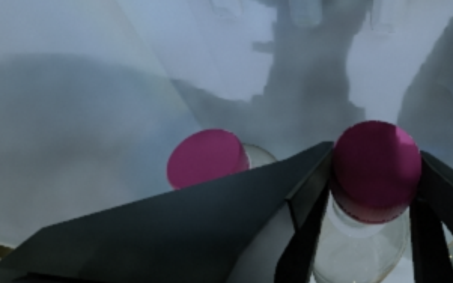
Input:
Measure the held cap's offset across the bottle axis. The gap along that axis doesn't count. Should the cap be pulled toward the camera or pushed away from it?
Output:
pushed
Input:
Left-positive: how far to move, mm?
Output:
3.3 mm
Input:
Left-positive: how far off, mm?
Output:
-3.3 mm
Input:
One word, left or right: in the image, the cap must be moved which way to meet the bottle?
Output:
left
